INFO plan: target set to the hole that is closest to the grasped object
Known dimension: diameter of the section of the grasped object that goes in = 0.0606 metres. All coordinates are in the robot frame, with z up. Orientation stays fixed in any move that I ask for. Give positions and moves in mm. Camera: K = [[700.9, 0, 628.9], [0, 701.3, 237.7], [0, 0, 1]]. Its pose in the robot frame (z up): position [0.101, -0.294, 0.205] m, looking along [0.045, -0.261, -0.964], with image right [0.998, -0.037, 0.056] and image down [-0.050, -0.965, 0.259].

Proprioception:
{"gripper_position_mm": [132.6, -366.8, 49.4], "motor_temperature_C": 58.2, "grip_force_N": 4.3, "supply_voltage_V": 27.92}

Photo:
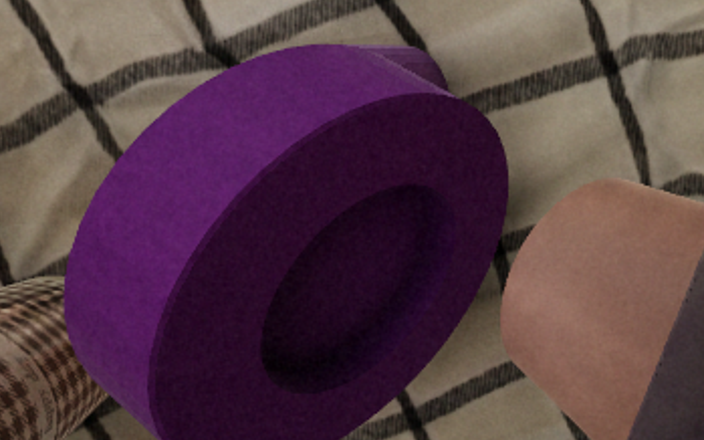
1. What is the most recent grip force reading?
4.3 N
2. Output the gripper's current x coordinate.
132.6 mm
